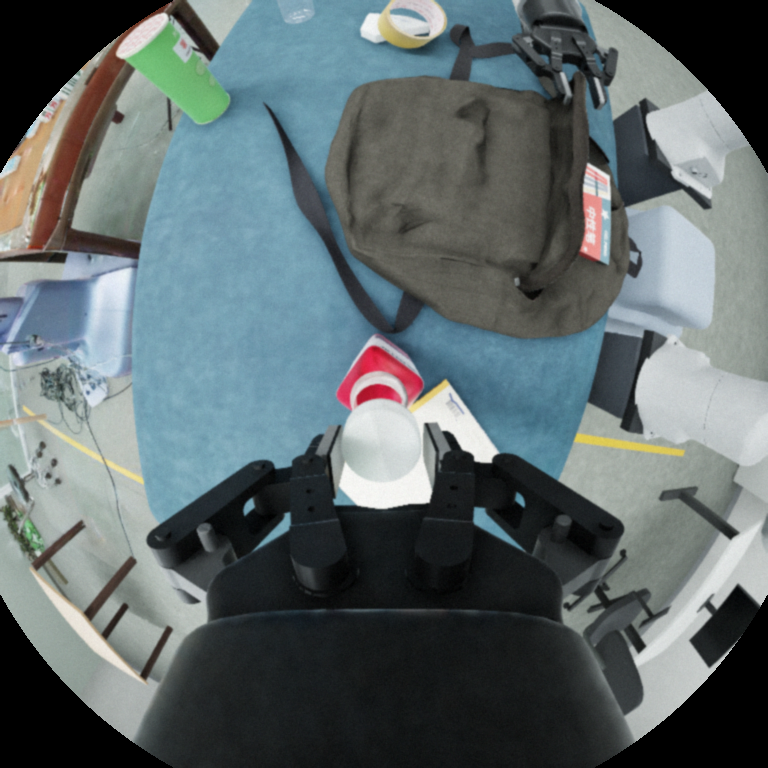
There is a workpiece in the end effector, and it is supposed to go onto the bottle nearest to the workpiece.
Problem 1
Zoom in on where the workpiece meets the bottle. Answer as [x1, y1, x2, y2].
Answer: [300, 350, 450, 500]
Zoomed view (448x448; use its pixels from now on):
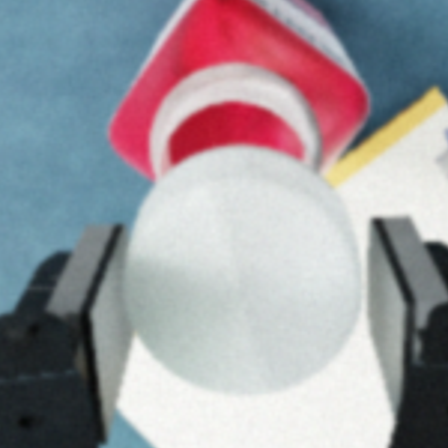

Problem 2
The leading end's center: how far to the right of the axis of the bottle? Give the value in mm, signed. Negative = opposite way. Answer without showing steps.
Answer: 1.9

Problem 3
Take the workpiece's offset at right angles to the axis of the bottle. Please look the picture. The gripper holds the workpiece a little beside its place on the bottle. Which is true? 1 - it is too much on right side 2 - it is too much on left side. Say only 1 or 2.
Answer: 1

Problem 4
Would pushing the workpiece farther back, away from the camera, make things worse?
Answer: Yes

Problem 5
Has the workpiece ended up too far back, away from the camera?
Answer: Yes
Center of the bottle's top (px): (235, 175)
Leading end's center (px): (244, 252)
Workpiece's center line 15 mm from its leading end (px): (243, 286)
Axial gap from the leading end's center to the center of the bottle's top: 31.4 mm
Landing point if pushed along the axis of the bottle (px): (244, 195)
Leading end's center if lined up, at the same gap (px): (234, 229)
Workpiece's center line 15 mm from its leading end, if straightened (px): (244, 287)
